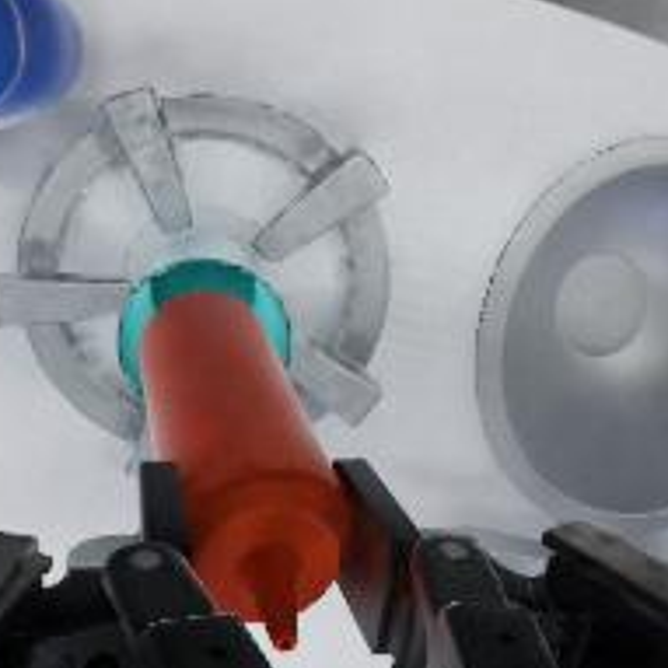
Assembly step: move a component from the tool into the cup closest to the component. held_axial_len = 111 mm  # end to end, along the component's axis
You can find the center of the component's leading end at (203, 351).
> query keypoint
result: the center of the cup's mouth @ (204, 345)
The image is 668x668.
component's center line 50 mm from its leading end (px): (234, 448)
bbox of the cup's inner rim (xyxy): [120, 262, 288, 422]
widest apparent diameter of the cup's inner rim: 169 px
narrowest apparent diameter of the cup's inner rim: 159 px
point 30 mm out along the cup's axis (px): (205, 382)
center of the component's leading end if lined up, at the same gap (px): (204, 350)
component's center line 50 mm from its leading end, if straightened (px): (204, 423)
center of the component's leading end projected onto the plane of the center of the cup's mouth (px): (203, 346)

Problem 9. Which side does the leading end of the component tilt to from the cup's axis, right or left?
left

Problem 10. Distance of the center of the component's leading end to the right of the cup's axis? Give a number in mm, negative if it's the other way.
-0.2

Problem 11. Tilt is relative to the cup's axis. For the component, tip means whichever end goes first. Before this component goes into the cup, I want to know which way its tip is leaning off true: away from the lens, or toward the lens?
Toward the lens

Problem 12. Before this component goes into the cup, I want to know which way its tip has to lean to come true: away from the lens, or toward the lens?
Away from the lens
